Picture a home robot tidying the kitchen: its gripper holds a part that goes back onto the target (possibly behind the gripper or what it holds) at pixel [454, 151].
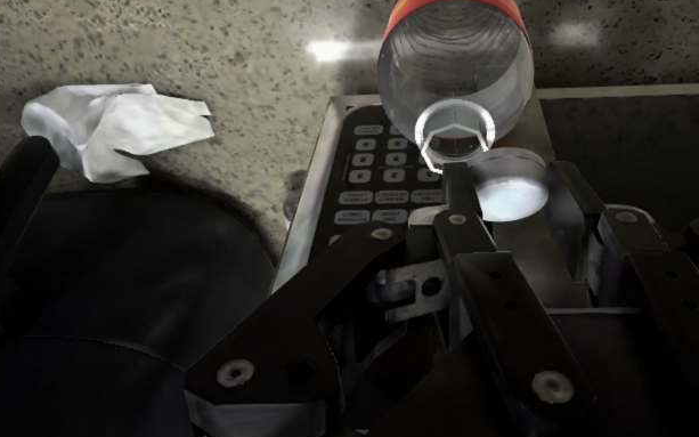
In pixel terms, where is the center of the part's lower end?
(501, 171)
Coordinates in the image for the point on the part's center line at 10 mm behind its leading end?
(505, 198)
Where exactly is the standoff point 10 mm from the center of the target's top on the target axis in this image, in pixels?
(455, 169)
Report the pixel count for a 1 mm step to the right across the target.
2.9
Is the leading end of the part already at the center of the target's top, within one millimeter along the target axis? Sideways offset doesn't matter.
no
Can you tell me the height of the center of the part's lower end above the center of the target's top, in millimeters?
10.0
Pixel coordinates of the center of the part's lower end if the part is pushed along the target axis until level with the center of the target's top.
(499, 153)
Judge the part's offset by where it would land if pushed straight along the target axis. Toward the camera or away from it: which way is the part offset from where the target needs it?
Away
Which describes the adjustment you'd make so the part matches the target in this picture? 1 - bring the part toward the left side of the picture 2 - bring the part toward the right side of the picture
1
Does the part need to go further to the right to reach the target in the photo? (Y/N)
N
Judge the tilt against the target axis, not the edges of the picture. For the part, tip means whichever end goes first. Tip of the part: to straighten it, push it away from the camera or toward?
Away
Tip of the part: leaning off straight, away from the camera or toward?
Toward
